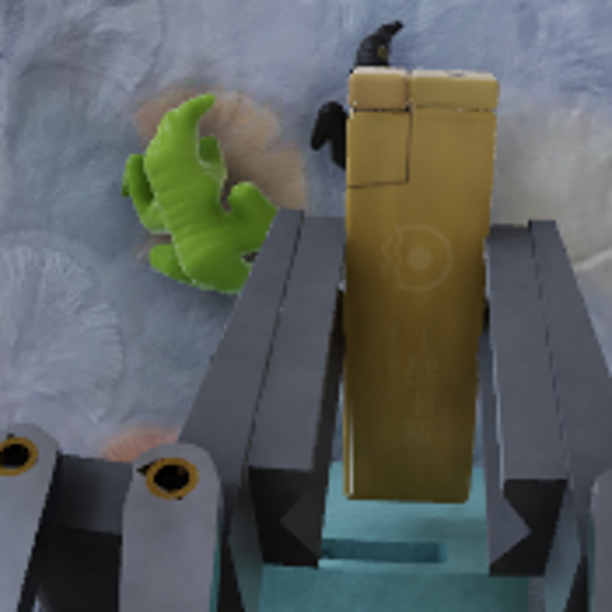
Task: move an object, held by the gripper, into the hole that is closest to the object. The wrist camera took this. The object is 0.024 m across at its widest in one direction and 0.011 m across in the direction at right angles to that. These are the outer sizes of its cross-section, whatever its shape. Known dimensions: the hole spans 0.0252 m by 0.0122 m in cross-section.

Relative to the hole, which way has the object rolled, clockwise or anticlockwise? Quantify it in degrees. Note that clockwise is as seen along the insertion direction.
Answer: anticlockwise, 4°
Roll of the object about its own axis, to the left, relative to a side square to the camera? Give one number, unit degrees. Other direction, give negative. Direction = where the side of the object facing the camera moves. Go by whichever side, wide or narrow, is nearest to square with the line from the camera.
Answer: -1
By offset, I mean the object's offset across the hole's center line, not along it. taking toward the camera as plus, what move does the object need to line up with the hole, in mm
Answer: +15.0 mm
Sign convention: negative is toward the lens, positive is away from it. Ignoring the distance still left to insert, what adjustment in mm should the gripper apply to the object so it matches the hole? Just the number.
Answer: -15.0
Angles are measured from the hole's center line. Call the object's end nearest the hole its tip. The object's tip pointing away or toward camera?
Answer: away
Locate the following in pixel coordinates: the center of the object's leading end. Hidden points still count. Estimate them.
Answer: [406, 489]
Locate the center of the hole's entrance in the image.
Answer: [376, 551]
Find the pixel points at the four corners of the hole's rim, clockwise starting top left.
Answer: [312, 537], [448, 543], [447, 564], [300, 557]
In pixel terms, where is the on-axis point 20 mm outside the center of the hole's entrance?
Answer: [378, 443]
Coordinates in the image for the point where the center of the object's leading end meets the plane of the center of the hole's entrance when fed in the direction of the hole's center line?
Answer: [406, 528]
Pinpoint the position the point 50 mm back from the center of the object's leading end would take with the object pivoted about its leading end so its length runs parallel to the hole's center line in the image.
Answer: [412, 234]
